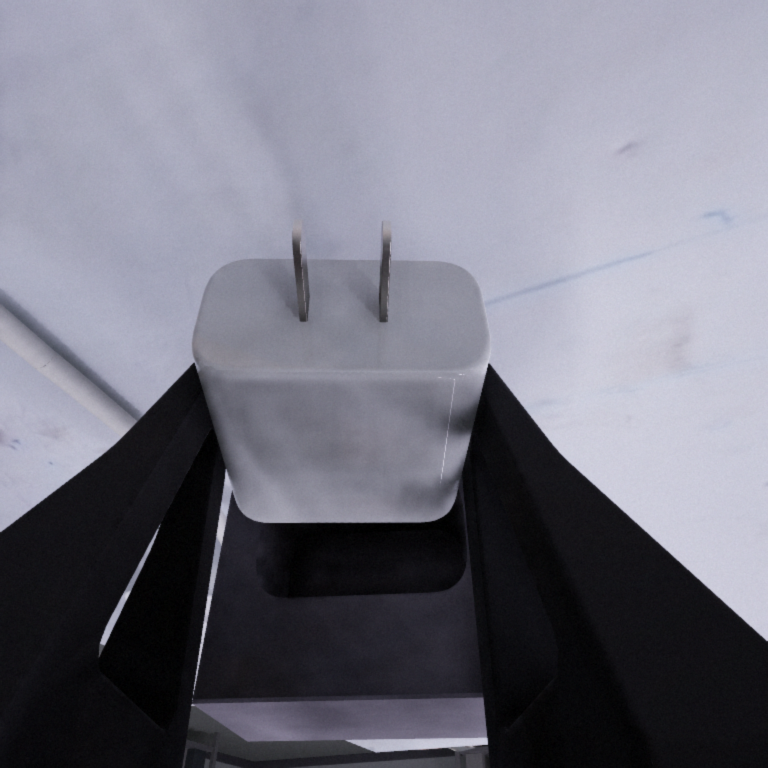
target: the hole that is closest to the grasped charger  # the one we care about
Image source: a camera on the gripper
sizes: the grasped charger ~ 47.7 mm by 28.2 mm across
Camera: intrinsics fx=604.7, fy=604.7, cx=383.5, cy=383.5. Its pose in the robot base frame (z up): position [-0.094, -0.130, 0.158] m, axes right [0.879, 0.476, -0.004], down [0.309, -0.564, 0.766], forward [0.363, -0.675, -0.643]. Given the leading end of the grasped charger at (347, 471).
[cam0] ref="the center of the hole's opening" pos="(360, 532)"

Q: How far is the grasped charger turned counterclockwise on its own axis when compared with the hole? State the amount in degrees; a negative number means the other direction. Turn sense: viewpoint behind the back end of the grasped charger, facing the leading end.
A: 2

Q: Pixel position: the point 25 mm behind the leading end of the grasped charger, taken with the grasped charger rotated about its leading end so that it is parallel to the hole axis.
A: (327, 402)

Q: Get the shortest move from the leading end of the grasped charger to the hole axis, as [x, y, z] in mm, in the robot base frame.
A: [0.4, 0.3, 4.9]

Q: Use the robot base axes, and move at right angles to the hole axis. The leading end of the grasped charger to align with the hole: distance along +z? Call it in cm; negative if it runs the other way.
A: 0.49

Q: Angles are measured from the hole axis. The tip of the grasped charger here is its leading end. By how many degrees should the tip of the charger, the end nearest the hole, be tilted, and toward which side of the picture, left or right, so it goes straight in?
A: 8° to the right

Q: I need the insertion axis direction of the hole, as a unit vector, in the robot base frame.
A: [0.57, -0.82, 0.00]

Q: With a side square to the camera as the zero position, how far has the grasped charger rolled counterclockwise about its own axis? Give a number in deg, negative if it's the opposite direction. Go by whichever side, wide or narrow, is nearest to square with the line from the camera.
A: -2

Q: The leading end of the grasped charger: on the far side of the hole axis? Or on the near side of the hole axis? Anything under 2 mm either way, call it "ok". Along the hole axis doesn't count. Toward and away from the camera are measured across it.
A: Far side

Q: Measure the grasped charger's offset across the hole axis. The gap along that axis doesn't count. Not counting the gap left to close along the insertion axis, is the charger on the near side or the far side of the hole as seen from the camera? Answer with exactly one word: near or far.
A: far

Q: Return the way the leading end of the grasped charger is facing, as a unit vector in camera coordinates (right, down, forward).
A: [-0.03, 0.65, 0.75]

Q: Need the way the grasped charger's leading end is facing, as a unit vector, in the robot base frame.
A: [0.45, -0.90, 0.02]

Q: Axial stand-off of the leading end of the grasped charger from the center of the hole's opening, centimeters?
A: 2.02 cm

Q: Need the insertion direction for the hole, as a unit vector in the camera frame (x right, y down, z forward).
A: [0.11, 0.64, 0.76]

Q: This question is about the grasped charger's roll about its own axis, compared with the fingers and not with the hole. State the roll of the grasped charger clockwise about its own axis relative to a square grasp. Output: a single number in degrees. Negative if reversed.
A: -1

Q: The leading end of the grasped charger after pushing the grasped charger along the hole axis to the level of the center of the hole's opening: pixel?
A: (359, 513)

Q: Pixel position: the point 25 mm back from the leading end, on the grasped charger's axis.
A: (345, 400)

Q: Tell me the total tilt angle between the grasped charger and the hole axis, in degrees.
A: 8
